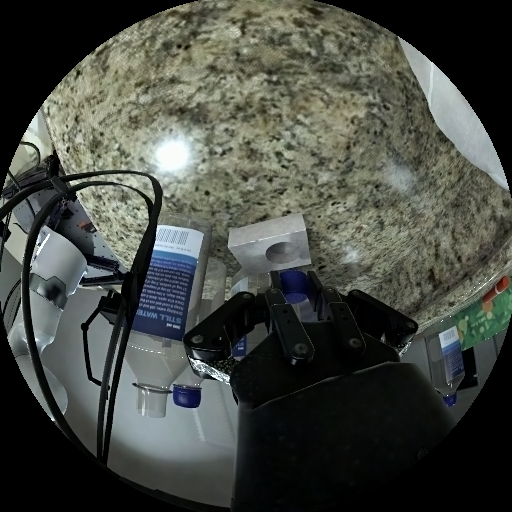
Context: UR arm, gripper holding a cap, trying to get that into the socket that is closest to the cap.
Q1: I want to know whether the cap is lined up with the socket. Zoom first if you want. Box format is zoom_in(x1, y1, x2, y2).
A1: zoom_in(220, 210, 320, 310)
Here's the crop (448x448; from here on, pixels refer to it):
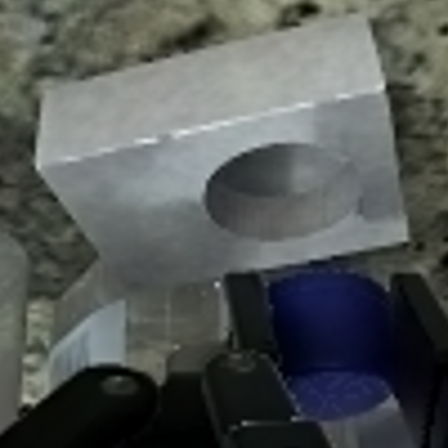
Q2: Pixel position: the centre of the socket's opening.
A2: (283, 195)
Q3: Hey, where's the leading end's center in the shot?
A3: (318, 304)
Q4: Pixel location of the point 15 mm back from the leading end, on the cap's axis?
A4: (324, 367)
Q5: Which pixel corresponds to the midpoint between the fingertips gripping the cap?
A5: (319, 314)
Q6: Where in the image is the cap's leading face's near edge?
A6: (315, 265)
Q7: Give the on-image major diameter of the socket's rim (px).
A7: 159
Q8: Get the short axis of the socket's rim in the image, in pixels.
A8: 96
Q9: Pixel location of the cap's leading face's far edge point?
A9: (321, 337)
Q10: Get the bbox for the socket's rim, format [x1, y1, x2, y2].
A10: [203, 142, 362, 240]
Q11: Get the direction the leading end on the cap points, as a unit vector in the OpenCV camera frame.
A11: [0.03, -0.80, 0.61]
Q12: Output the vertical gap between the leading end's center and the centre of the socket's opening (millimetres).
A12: 27.0
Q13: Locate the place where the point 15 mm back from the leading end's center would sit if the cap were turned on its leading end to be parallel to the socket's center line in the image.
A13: (326, 367)
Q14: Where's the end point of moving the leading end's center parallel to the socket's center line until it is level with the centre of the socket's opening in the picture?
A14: (305, 202)
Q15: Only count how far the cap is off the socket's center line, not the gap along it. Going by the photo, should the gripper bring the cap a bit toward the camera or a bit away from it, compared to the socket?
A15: A bit toward the camera, 3.8 mm.
